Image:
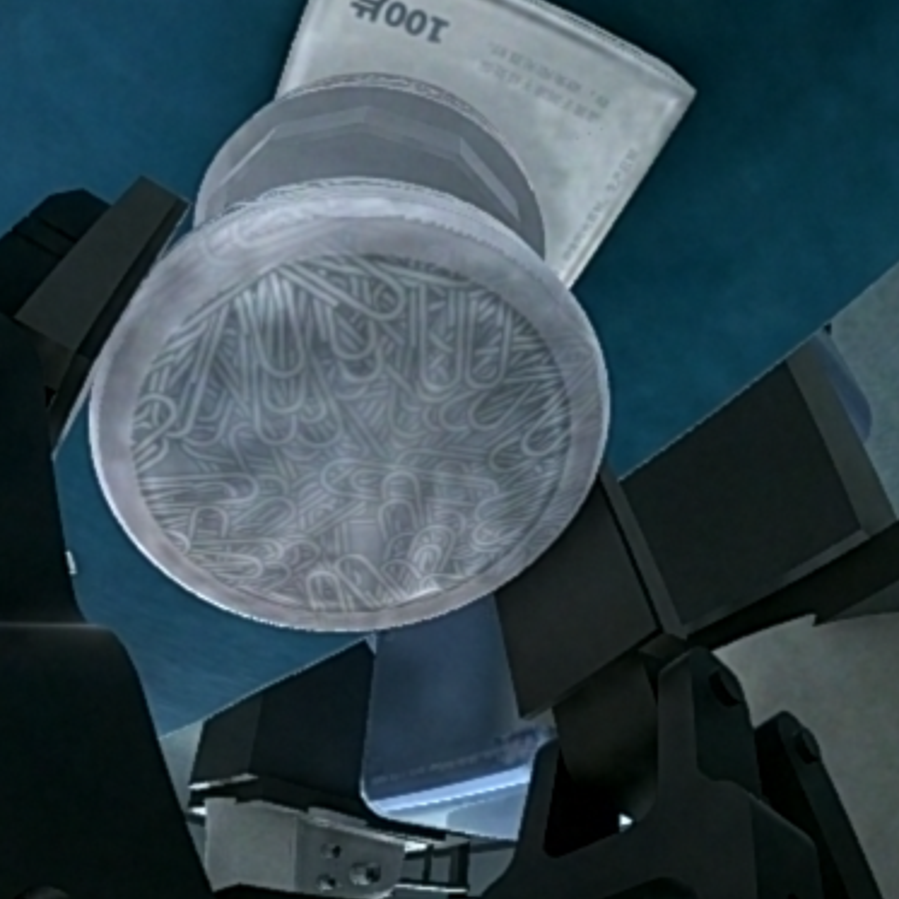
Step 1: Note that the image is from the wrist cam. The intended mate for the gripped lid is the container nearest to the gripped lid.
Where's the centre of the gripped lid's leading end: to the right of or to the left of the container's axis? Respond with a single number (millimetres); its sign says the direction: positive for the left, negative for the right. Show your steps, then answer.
Leading end at (350, 421), container at (358, 285)
Gap along the axis ≈ 31.0 mm
Pushed straight on, it lands at (376, 286)
Its miss has a component of 18.1 px to the right
Scale that way ≈ 6.13 px/mm
Offset = 18.1 / 6.13 = 3.0 mm
Answer: -3.0
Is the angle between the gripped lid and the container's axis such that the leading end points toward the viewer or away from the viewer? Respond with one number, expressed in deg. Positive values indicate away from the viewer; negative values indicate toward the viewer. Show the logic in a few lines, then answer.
Leading end at (350, 421)
10 mm back along its center line: (355, 469)
If it were straight, that would be at (338, 481)
The difference has a component of 12.6 px toward the viewer
At about 5.48 px/mm, that's 12.6 / 5.48 = 2.3 mm
Its tail end leans asin(2.3 / 10) = 13° that way, so its leading end points away from the viewer
Answer: 13
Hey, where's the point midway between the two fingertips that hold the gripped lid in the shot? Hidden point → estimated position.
(358, 386)
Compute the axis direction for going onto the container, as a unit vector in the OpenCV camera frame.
[0.09, -0.66, 0.75]
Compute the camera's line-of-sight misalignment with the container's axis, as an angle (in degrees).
34 deg
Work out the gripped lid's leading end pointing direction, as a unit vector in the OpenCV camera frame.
[-0.11, -0.50, 0.86]
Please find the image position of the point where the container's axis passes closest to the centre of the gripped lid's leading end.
(326, 419)
